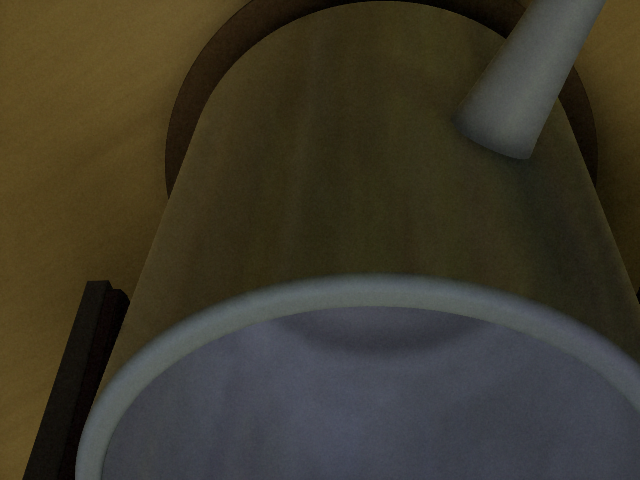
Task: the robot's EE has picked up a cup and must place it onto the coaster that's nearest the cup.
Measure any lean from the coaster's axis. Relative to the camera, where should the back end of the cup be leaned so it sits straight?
Toward the camera
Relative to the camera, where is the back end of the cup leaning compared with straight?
Away from the camera
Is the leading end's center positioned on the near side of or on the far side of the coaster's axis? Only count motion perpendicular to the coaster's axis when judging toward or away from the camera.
Near side
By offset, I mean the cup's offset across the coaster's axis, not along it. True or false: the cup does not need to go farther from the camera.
False
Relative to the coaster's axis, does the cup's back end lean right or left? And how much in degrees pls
1° left
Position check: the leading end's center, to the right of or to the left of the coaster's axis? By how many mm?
0.3 mm right
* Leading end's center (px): (379, 192)
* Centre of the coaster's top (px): (377, 186)
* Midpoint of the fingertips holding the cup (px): (378, 315)
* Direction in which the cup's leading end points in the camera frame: [0.07, -0.51, 0.85]
